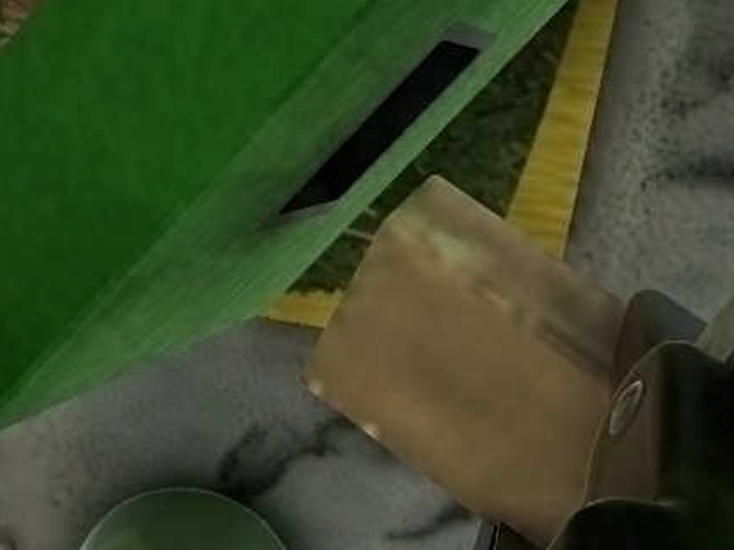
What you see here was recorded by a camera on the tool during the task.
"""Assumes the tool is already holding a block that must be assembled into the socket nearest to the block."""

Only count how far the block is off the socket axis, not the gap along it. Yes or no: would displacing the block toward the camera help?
No

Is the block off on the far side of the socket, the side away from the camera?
No

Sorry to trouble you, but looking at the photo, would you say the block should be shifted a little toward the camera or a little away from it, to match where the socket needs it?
away

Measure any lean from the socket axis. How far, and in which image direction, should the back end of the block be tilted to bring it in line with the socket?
14° to the left

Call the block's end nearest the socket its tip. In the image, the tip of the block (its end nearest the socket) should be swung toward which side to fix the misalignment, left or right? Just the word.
right

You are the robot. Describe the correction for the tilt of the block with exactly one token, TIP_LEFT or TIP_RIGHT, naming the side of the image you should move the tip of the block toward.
TIP_RIGHT

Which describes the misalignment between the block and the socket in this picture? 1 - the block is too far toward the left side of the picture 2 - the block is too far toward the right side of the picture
1
